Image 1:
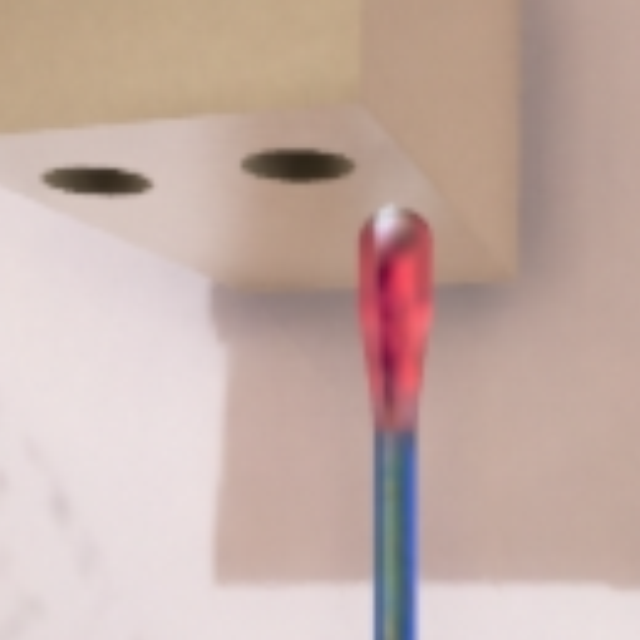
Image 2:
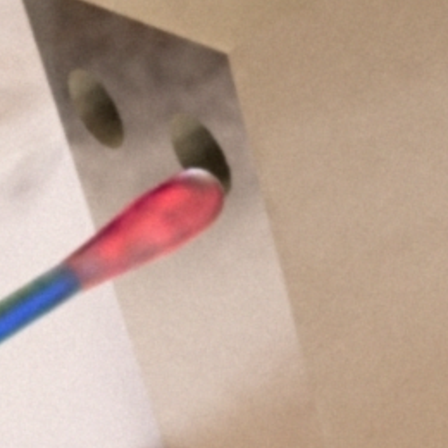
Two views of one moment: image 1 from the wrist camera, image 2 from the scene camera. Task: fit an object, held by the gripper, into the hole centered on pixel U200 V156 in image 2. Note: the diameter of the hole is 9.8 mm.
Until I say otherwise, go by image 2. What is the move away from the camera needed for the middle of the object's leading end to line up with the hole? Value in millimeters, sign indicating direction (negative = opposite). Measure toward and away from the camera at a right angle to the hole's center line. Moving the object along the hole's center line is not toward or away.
8.5
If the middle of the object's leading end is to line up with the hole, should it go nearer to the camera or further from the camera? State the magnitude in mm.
8.5 mm further
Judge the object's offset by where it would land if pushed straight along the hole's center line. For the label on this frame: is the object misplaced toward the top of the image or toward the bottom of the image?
Bottom
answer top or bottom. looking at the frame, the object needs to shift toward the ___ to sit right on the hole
top
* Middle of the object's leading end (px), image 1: (395, 206)
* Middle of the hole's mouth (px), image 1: (298, 166)
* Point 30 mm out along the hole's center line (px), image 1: (296, 530)
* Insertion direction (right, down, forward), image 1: [0.01, -1.00, -0.01]
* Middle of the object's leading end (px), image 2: (217, 185)
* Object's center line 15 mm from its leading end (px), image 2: (93, 263)
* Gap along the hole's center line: 4.3 mm
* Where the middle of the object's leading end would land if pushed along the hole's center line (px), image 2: (251, 163)
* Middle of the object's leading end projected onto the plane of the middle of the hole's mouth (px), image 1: (395, 151)
